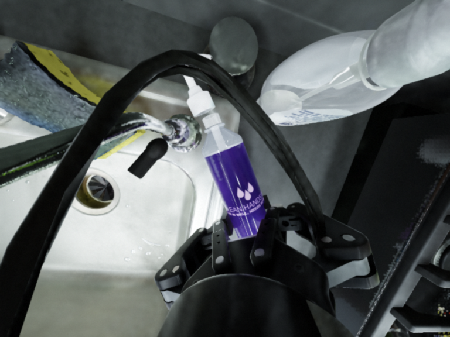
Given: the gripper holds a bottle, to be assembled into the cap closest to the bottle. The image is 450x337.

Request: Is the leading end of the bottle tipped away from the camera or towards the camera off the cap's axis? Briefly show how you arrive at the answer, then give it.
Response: If it were straight, the bottle would be seen about 85° from end-on
It's seen about 79° from end-on
Its rear end leans 85 - 79 = 6° towards the camera, so its leading end points away from the camera
So: away

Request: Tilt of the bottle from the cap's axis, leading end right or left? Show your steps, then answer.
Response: Leading end at (210, 116)
50 mm back along its center line: (227, 159)
If it were straight, that would be at (228, 157)
The difference has a component of 2.4 px left
At about 0.85 px/mm, that's 2.4 / 0.85 = 2.8 mm
Its rear end leans asin(2.8 / 50) = 3° that way, so its leading end points right
So: right
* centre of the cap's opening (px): (204, 112)
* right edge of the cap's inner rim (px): (213, 107)
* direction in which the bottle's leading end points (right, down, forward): [-0.37, -0.91, -0.19]
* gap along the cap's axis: 5.8 mm
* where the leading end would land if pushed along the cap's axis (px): (207, 111)
